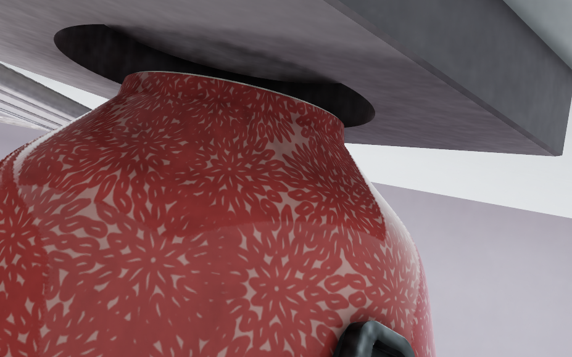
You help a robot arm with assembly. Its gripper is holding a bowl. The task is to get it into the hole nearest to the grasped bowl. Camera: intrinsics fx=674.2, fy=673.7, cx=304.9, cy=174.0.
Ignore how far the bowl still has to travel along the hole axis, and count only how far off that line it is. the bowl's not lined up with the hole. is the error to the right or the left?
to the right
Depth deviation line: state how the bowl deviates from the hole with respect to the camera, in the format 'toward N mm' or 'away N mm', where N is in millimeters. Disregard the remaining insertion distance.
away 4.7 mm
